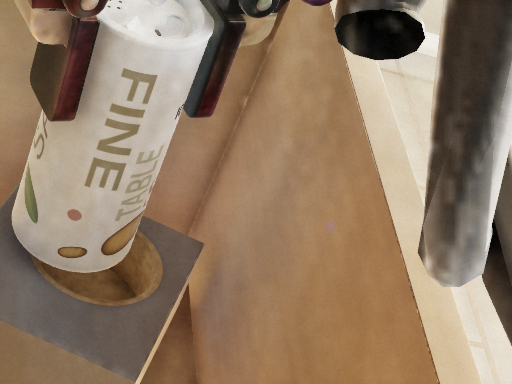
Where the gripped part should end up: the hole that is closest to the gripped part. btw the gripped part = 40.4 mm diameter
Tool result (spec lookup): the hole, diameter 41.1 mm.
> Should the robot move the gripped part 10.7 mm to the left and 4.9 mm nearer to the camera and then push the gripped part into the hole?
Not yet. That move goes the wrong way. Shift the gripped part 10.7 mm to the right and 4.9 mm nearer to the camera. Then guide it straight in.
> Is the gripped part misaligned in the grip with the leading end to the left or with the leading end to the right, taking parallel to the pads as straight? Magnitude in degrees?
1 degree left
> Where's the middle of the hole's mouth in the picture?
(96, 256)
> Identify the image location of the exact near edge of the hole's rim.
(83, 296)
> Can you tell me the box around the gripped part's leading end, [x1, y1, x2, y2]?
[11, 190, 129, 275]
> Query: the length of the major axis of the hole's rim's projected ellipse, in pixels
125
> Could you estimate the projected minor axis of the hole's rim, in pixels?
81
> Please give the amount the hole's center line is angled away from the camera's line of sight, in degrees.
49
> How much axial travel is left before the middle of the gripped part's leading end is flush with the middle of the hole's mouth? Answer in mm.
2.3 mm
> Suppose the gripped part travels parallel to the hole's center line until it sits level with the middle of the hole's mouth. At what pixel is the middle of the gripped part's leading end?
(69, 236)
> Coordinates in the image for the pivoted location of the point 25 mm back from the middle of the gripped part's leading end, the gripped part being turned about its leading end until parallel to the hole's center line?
(90, 174)
